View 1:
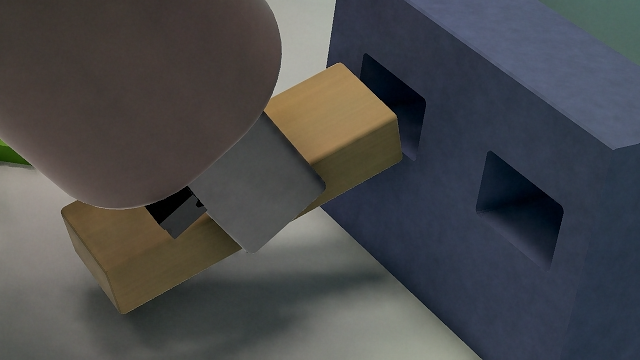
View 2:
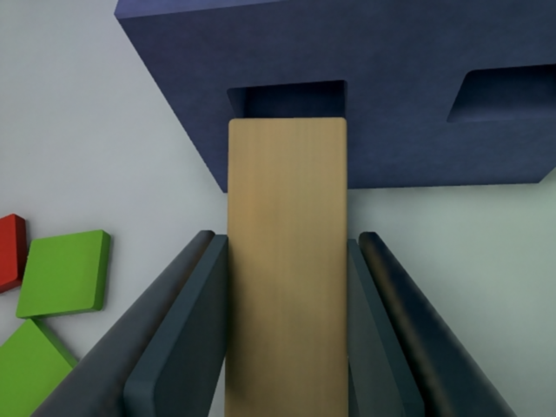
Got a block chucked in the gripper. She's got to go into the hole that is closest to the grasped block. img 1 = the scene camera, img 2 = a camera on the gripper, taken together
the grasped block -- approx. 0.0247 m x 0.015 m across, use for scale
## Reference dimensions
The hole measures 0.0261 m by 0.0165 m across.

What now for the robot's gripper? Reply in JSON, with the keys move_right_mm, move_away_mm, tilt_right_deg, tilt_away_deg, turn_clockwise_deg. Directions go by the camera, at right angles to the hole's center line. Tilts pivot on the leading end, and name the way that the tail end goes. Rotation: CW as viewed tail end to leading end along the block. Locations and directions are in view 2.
{"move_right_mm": 0.1, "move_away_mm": -0.2, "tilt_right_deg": -2, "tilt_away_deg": -21, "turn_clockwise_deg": -5}

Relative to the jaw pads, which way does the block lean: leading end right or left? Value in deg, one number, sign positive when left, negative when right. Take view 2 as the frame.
0.1
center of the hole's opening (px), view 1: (389, 106)
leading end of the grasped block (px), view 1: (372, 109)
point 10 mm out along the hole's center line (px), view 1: (354, 112)
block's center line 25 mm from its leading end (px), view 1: (282, 158)
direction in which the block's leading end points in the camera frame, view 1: [0.84, -0.46, 0.28]
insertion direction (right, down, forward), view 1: [0.84, -0.17, 0.52]
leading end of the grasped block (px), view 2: (288, 126)
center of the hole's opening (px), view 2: (289, 109)
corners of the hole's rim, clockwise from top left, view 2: (225, 88), (348, 79), (346, 128), (242, 134)
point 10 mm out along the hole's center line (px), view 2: (288, 146)
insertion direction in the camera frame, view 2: [0.04, -0.91, 0.42]
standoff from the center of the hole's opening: 4.7 mm
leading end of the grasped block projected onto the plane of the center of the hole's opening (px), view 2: (288, 110)
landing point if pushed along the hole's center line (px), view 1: (388, 106)
